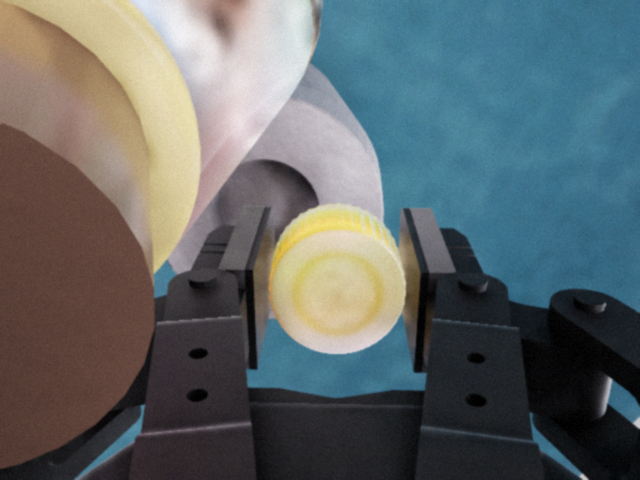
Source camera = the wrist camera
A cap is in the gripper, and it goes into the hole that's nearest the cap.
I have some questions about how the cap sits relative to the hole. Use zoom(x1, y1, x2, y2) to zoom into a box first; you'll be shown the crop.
zoom(130, 100, 510, 480)
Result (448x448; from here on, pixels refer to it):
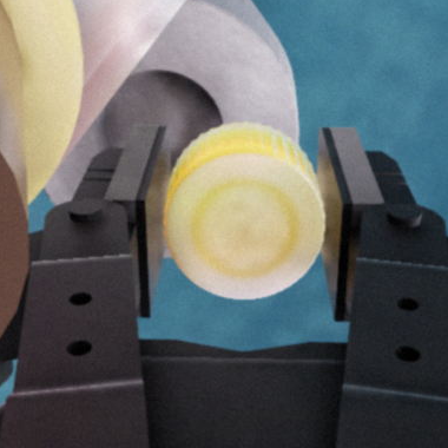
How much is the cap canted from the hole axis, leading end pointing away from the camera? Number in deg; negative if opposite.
+4
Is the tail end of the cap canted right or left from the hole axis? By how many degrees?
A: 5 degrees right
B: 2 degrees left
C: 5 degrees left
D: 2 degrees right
D
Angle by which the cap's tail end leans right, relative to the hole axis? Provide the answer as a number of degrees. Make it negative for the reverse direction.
+2
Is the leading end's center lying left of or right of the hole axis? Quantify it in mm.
21.5 mm right
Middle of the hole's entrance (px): (159, 133)
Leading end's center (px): (243, 193)
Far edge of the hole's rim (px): (144, 191)
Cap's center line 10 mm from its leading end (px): (244, 210)
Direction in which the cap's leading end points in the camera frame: [0.00, -0.29, 0.96]
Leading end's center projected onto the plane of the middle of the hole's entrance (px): (247, 148)
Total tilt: 4 degrees
